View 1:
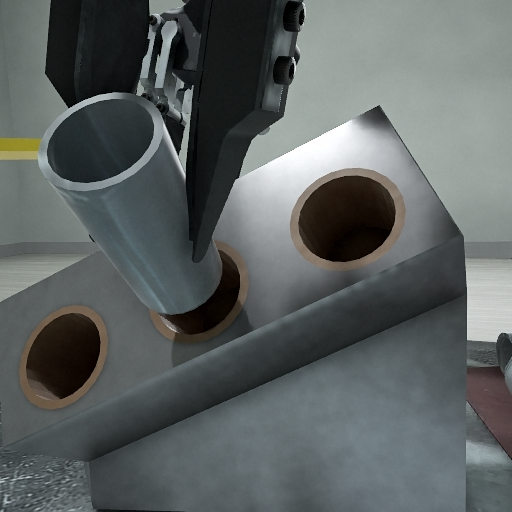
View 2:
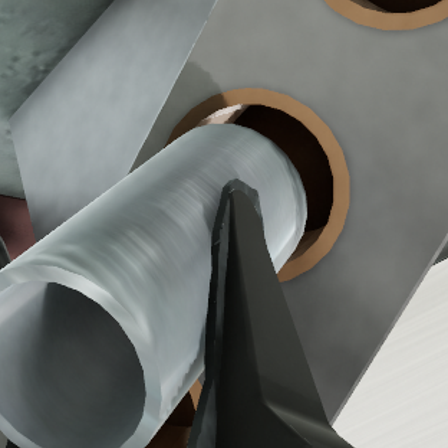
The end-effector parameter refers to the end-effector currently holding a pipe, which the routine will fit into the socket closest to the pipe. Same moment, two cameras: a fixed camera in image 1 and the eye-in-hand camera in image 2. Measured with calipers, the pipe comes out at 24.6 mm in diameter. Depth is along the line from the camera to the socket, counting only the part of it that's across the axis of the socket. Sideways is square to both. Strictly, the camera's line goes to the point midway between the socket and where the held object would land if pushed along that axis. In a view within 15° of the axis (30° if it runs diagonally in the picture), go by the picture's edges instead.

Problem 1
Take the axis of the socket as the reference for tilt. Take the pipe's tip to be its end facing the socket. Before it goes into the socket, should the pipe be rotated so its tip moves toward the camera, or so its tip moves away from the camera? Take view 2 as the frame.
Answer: It should be rotated so its tip moves away from the camera.
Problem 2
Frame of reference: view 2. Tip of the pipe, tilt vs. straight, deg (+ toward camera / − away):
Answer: 11.0°
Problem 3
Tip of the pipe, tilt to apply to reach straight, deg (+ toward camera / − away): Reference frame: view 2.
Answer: -11.0°
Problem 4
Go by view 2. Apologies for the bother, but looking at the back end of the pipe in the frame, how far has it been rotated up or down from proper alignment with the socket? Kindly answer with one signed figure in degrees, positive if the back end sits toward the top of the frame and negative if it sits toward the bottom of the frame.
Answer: -6.4°
